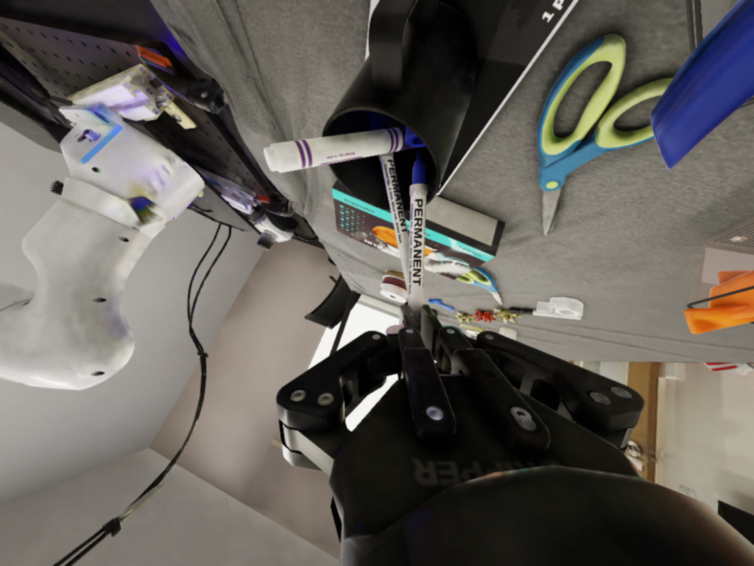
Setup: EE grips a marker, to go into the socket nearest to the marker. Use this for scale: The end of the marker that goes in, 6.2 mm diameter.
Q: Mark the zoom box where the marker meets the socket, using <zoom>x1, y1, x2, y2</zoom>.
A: <zoom>370, 90, 470, 190</zoom>
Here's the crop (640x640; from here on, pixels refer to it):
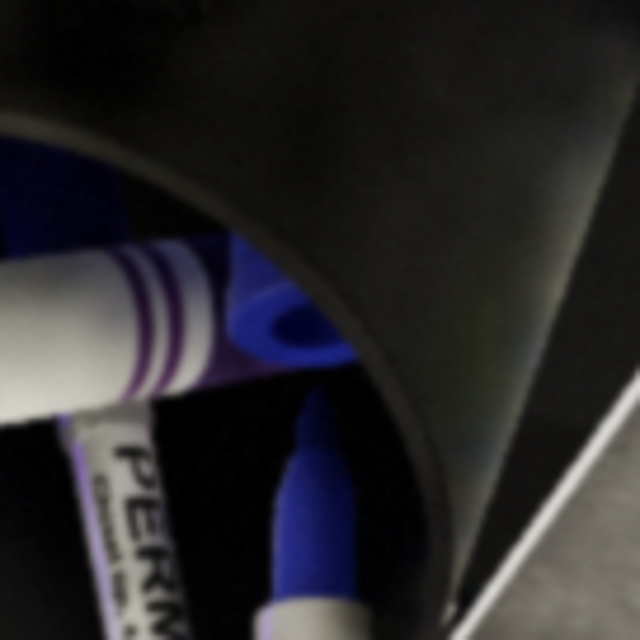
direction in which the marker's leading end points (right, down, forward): [0.01, -1.00, -0.10]
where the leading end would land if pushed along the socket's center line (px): (320, 311)

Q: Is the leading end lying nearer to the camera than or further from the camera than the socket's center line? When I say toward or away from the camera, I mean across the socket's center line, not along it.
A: nearer

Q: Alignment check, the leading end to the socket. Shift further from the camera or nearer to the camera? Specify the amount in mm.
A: further, 3.2 mm
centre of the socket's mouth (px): (317, 326)
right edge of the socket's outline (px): (363, 323)
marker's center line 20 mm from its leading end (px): (312, 587)
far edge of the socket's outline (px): (316, 348)
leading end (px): (318, 390)

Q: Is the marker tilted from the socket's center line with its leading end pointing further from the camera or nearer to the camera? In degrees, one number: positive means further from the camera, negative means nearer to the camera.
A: 1.0

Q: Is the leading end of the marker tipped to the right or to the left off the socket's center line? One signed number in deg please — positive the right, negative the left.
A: -0.3
